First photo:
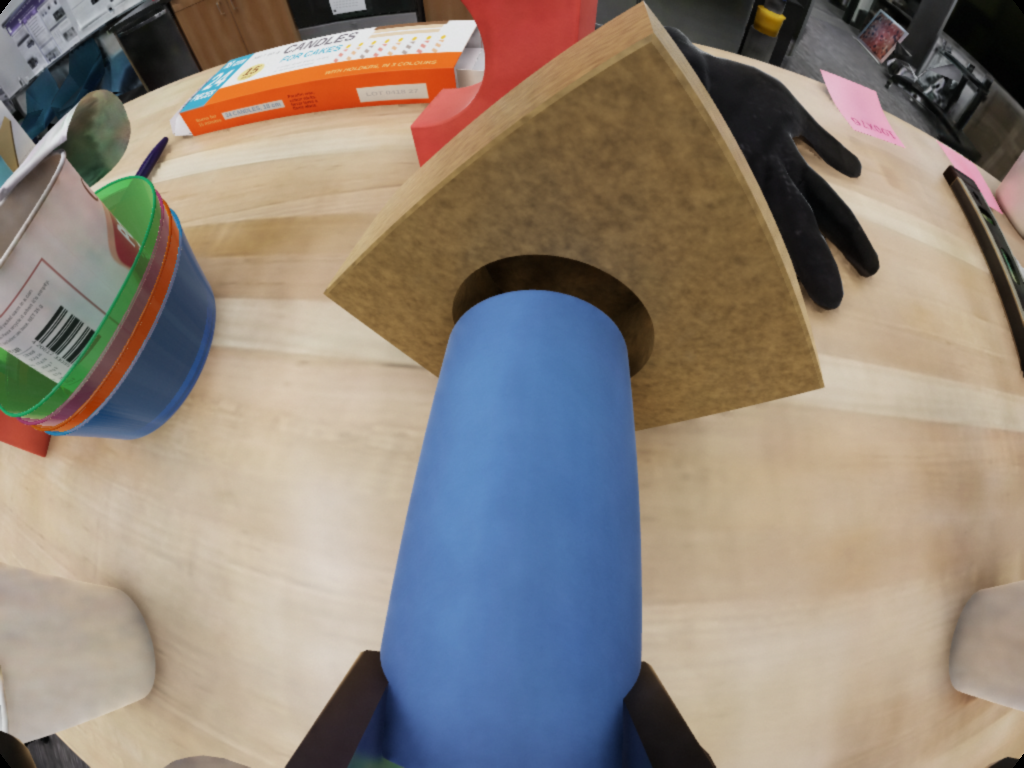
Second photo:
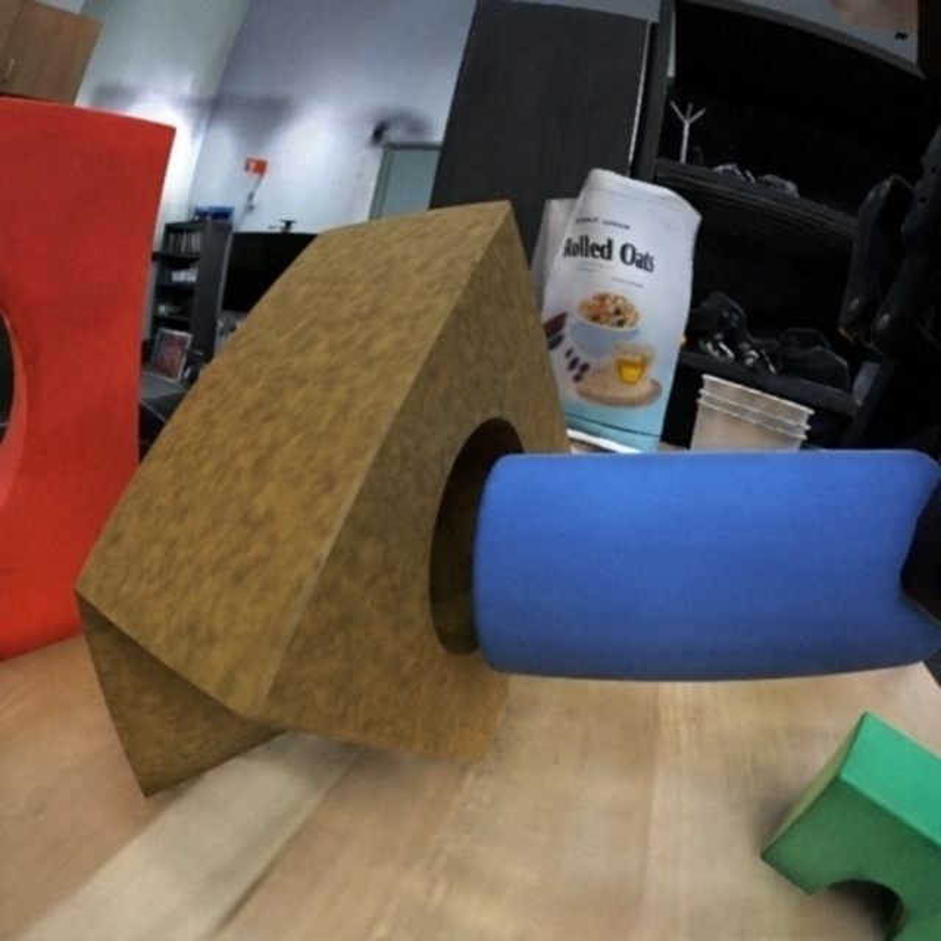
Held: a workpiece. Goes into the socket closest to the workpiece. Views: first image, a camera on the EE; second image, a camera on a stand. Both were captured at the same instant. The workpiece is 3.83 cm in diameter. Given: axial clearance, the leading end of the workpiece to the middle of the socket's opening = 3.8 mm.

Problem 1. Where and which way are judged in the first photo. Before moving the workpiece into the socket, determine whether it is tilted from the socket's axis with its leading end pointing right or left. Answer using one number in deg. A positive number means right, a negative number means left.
-7
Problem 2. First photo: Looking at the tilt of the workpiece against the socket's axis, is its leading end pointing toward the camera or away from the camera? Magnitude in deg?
6° away
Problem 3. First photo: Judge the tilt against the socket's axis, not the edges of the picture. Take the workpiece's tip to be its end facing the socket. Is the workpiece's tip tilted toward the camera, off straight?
No.
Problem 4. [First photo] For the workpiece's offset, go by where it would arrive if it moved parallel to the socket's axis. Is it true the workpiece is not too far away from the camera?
No
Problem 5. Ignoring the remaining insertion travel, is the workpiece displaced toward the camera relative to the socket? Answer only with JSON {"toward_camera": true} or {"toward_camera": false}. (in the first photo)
{"toward_camera": false}
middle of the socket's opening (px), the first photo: (550, 335)
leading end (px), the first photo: (537, 356)
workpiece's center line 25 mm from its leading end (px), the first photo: (529, 460)
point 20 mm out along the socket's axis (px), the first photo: (532, 416)
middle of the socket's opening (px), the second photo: (488, 538)
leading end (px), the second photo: (503, 564)
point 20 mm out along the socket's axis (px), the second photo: (598, 557)
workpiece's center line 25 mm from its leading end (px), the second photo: (647, 567)
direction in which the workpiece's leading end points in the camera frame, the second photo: [-0.95, 0.01, 0.31]
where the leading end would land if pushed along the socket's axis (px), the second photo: (484, 560)
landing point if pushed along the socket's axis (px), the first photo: (540, 343)
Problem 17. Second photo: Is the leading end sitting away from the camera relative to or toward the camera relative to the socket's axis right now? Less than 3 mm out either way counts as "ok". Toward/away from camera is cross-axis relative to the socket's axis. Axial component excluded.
ok
